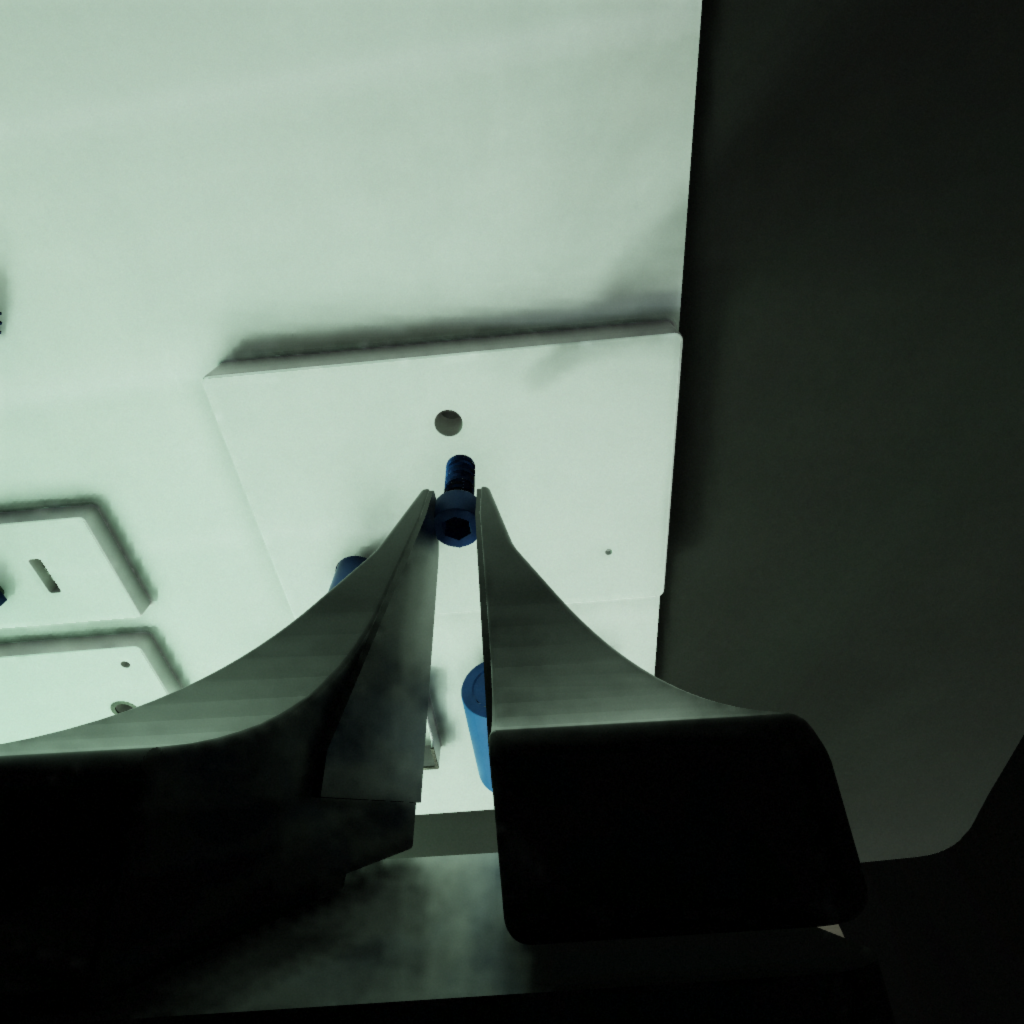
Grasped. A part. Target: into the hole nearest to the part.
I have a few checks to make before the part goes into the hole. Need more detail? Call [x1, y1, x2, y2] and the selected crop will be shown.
[370, 360, 560, 550]
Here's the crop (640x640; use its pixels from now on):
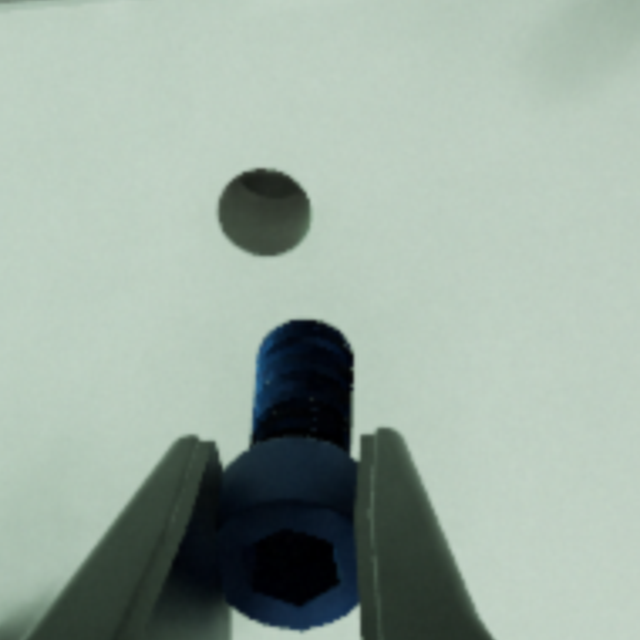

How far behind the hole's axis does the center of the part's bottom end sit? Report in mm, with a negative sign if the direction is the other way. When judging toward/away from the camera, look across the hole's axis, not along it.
0

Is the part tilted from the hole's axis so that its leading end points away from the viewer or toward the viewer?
Toward

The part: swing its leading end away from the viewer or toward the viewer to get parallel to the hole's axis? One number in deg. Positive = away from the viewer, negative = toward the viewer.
5

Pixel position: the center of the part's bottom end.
(305,355)

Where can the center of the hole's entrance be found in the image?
(264,213)

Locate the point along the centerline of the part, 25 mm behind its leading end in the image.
(291,538)

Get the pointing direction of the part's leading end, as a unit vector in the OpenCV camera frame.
[-0.03, -0.61, 0.79]

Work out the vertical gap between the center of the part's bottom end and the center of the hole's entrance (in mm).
28 mm

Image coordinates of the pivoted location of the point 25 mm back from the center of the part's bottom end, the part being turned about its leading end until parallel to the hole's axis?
(288,513)

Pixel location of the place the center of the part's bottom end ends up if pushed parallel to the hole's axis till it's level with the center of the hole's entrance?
(319,222)
